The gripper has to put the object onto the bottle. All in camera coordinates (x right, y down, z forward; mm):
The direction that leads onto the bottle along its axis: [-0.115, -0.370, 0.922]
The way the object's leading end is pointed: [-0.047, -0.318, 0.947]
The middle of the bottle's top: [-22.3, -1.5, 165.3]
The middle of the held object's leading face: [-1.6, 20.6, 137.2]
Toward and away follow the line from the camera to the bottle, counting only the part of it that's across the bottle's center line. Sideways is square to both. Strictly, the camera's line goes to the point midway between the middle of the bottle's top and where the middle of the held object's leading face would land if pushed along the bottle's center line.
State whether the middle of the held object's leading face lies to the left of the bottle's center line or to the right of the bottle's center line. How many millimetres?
15.9 mm right
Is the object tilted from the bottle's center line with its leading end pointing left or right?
right
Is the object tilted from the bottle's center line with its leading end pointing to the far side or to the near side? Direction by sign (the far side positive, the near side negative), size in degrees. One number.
+4
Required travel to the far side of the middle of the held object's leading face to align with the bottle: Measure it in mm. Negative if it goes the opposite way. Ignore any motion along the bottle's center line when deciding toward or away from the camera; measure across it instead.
-11.0
